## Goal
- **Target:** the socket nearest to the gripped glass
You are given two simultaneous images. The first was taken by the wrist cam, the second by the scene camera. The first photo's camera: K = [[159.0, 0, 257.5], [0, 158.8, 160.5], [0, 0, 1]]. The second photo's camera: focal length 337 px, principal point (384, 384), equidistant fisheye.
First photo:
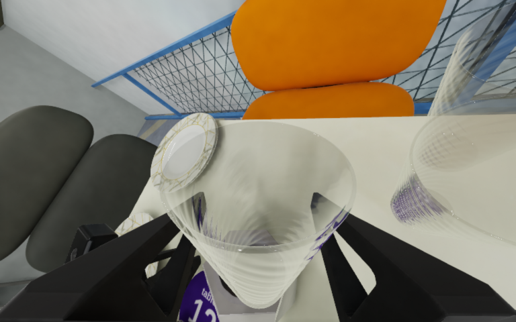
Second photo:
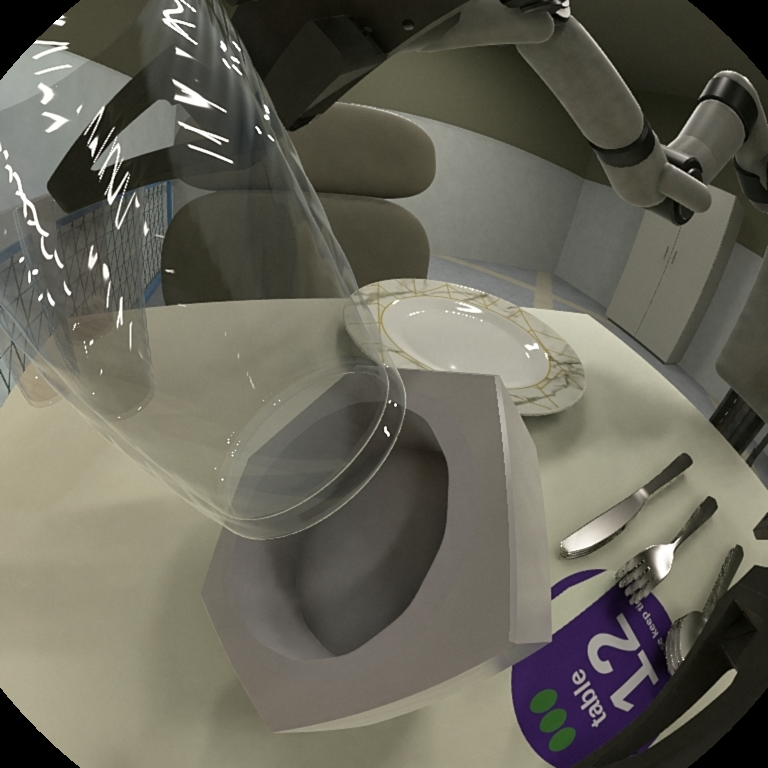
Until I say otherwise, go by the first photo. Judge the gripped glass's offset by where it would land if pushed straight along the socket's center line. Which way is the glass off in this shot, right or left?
It's off to the right.
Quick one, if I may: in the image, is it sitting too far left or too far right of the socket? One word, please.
right
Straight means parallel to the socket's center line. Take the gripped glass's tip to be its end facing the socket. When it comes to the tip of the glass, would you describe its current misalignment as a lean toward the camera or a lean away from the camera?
Away
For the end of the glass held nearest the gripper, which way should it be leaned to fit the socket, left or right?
right
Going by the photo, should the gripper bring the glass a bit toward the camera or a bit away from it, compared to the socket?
A bit away from the camera, 13.2 mm.
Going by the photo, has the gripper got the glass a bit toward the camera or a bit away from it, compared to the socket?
A bit toward the camera, 13.2 mm.
